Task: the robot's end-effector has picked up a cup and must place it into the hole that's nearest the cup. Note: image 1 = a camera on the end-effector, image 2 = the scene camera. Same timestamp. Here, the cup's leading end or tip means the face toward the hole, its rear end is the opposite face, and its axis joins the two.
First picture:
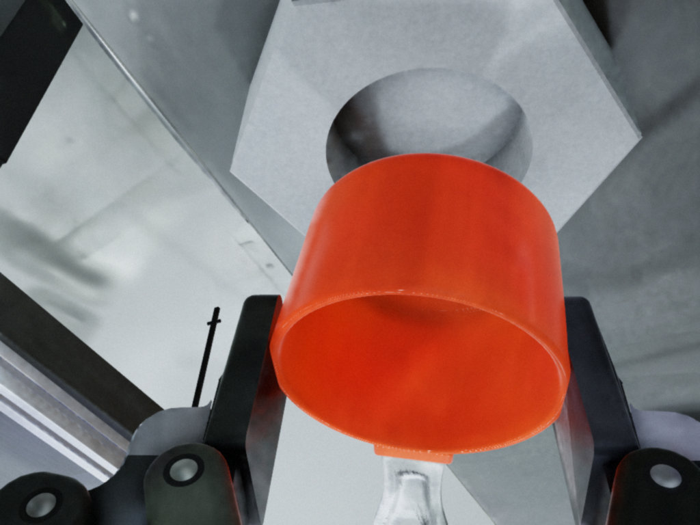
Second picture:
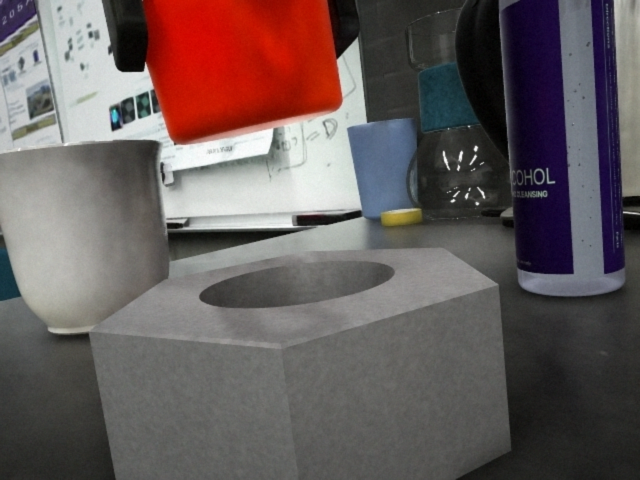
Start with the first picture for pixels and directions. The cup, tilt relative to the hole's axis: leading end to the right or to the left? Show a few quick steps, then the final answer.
Leading end at x=432, y=239
30 mm back along its center line: x=418, y=359
If it were straight, that would be at x=436, y=359
The difference has a component of 18.9 px to the left
At about 5.52 px/mm, that's 18.9 / 5.52 = 3.4 mm
Its rear end leans asin(3.4 / 30) = 7° that way, so its leading end points to the right
So: Right
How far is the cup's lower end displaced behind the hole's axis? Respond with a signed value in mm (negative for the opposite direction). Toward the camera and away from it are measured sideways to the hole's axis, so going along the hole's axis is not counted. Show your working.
The first picture: leading end at x=432, y=239, hole at x=428, y=156
The second picture: leading end at x=259, y=128, hole at x=297, y=280
Let g be the gap along the axis, d the offset away from the first picture's camera, and s the offset to the right in the first picture
s ≈ 0.2 mm
In the first picture it looks 17.3 mm out along the axis: 0.64 g + 0.77 d = 17.3
In the second picture it looks 45.3 mm out along the axis: 0.98 g - 0.18 d + 0.08 s = 45.3
Solving: g = 43.7 mm, d = -13.8 mm
So: -13.8
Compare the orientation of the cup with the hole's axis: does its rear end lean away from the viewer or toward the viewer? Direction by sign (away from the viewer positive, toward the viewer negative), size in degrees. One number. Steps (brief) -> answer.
If it were straight, the cup would be seen about 46° from end-on
It's seen about 47° from end-on
Its rear end leans 47 - 46 = 1° away from the viewer, so its leading end points toward the viewer
So: 1
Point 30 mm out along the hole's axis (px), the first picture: x=431, y=238
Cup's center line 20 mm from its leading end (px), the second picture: x=242, y=58
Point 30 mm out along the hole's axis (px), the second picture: x=283, y=172
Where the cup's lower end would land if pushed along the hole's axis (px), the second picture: x=278, y=274
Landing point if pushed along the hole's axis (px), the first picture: x=427, y=113
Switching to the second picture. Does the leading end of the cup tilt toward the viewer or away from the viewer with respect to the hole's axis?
Away
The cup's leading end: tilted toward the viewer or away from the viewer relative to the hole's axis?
Away
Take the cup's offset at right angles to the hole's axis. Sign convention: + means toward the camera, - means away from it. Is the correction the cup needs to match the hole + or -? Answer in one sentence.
The correction is +.
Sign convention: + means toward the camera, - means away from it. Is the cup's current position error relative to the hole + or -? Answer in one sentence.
The error is -.
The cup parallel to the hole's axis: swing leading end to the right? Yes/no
No
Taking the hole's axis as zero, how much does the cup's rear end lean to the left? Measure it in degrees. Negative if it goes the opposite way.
6
